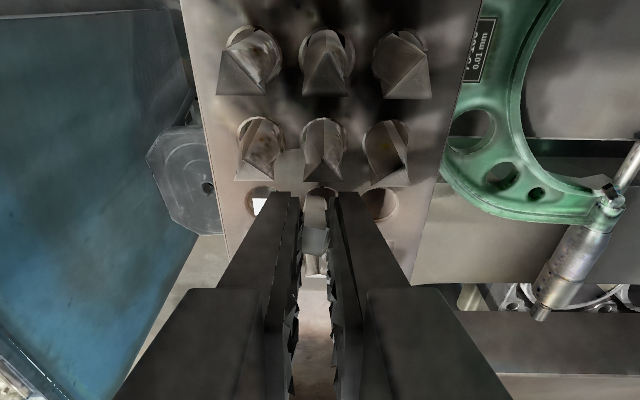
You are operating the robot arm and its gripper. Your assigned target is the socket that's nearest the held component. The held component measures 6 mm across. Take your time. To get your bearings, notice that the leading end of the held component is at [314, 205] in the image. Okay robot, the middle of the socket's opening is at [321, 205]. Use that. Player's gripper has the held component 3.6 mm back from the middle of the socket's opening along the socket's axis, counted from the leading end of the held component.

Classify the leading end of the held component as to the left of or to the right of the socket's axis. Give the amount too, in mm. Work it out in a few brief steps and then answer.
Leading end at [314, 205], socket at [321, 205]
Gap along the axis ≈ 3.6 mm
Pushed straight in, it lands at [314, 198]
Its miss has a component of 7.0 px left
Scale that way ≈ 3.31 px/mm
Offset = 7.0 / 3.31 = 2.1 mm
So: 2.1 mm left
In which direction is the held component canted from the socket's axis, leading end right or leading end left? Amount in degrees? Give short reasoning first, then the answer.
Leading end at [314, 205]
20 mm back along its center line: [314, 230]
If it were straight, that would be at [312, 252]
The difference has a component of 1.4 px right
At about 4.3 px/mm, that's 1.4 / 4.3 = 0.3 mm
Its rear end leans asin(0.3 / 20) = 1° that way, so its leading end points left
So: 1° left
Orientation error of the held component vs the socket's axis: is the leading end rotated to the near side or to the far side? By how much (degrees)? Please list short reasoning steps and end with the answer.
Leading end at [314, 205]
20 mm back along its center line: [314, 230]
If it were straight, that would be at [312, 252]
The difference has a component of 19.5 px to the near side
At about 3.3 px/mm, that's 19.5 / 3.3 = 5.9 mm
Its rear end leans asin(5.9 / 20) = 17° that way, so its leading end points to the far side
So: 17° to the far side
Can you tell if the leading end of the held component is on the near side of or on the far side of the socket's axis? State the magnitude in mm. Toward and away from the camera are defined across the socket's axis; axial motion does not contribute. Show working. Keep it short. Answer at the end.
Leading end at [314, 205], socket at [321, 205]
Gap along the axis ≈ 3.6 mm
Pushed straight in, it lands at [314, 198]
Its miss has a component of 6.4 px to the near side
Scale that way ≈ 2.76 px/mm
Offset = 6.4 / 2.76 = 2.3 mm
So: 2.3 mm to the near side
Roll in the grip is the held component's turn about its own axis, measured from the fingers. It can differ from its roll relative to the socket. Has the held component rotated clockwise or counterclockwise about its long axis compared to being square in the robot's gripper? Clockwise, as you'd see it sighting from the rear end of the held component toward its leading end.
Clockwise
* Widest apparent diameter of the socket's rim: 39 px
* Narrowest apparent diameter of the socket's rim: 32 px
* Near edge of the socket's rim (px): [322, 188]
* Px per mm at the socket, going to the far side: 2.7
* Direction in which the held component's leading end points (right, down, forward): [-0.02, -0.27, 0.96]
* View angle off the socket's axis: 34°
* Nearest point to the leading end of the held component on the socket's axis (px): [321, 211]
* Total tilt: 17°
